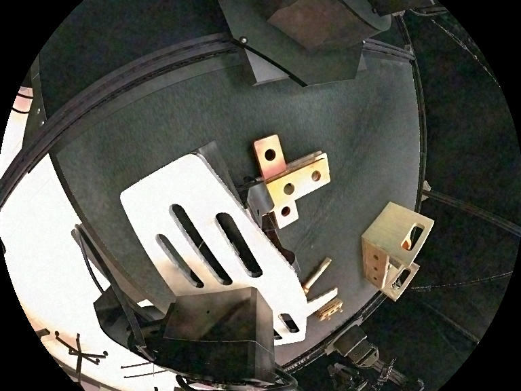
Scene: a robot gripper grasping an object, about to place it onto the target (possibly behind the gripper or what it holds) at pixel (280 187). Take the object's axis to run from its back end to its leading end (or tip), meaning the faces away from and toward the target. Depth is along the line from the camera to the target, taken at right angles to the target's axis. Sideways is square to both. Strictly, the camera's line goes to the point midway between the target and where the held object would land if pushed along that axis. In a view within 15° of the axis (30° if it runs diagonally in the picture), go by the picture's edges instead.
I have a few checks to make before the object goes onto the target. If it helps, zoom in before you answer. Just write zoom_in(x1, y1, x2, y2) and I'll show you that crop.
zoom_in(160, 70, 400, 310)
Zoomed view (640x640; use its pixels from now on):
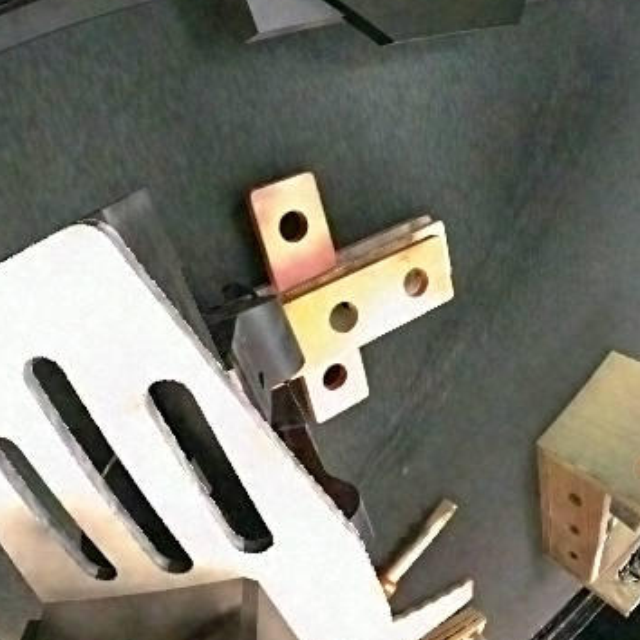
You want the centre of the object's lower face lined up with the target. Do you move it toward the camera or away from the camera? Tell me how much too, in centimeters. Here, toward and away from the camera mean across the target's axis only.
toward, 0.27 cm
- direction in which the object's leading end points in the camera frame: [-0.32, -0.27, 0.91]
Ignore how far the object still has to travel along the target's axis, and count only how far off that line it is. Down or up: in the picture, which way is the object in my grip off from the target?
up
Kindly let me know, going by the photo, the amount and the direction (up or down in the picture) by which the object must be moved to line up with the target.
Down, 2.6 mm
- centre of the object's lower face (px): (337,314)
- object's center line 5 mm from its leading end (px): (343,317)
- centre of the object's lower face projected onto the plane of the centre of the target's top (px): (328,309)
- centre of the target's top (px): (320,312)
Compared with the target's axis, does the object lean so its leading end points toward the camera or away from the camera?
away
